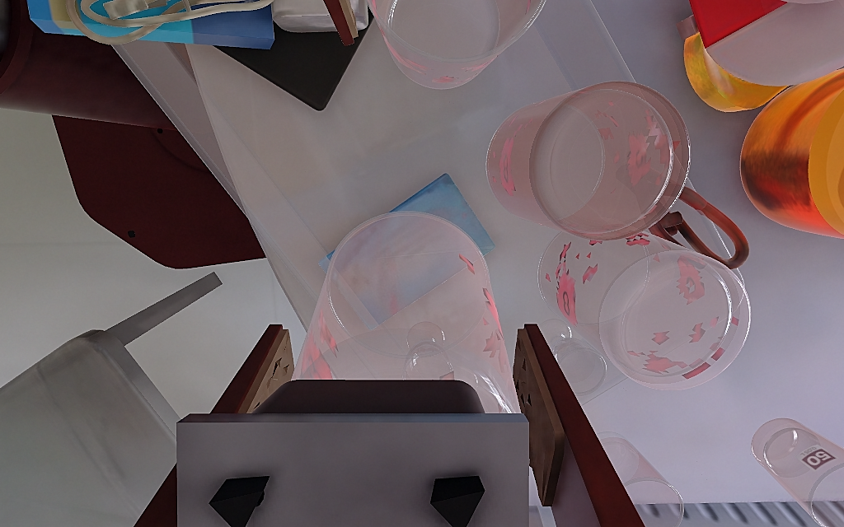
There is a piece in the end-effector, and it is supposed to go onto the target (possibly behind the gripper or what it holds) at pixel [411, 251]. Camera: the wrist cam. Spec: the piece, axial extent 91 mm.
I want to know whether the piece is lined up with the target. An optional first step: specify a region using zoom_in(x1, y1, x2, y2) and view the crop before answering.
zoom_in(270, 80, 590, 400)
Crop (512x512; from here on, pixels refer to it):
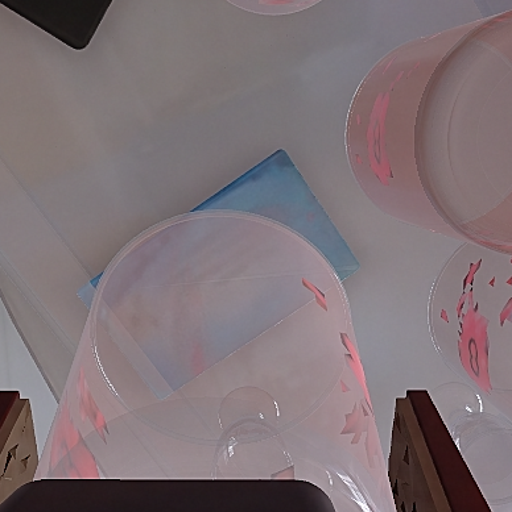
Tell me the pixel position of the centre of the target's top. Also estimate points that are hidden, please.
(226, 274)
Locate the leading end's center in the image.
(220, 334)
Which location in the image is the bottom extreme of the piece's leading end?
(222, 443)
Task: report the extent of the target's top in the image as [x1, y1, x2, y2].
[88, 145, 364, 394]
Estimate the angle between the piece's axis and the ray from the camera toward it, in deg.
26
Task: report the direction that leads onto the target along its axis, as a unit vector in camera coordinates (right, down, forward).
[-0.02, -0.22, 0.98]
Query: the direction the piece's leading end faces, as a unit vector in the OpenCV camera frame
[-0.01, -0.39, 0.92]
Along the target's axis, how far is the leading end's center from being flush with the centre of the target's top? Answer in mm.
Unclear when looking along the axis: about 63 to 90 mm. A side view would settle it.
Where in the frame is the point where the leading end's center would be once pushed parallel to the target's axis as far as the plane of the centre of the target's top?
(223, 275)
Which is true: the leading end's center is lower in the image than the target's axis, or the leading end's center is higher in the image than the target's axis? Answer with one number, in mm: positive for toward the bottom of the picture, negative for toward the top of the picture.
0
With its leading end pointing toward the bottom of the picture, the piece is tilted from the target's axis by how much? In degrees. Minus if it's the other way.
-10
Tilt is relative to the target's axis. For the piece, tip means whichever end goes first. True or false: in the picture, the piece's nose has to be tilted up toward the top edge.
False
